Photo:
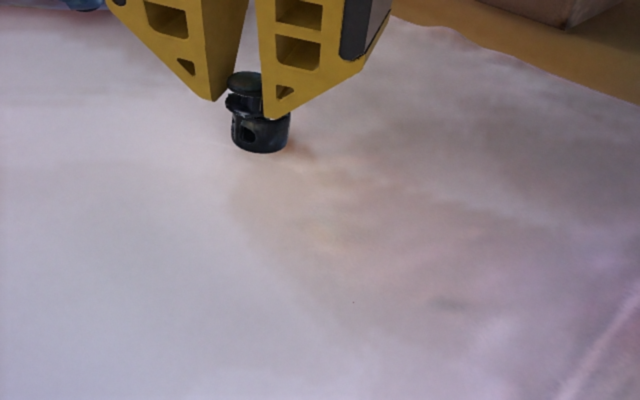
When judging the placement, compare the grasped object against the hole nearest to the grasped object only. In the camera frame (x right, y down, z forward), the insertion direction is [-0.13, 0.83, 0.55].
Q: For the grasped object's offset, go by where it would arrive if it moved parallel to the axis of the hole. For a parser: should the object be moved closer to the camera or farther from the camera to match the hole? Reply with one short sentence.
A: It should be moved farther from the camera.
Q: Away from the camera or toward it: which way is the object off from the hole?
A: toward
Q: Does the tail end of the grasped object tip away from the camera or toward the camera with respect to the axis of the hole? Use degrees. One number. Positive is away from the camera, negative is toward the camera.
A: -1
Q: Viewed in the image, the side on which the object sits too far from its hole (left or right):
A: Left
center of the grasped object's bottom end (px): [248, 106]
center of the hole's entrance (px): [262, 108]
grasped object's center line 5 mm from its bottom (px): [250, 89]
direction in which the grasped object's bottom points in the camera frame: [-0.13, 0.81, 0.57]
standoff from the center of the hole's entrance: 1.0 mm
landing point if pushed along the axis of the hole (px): [248, 109]
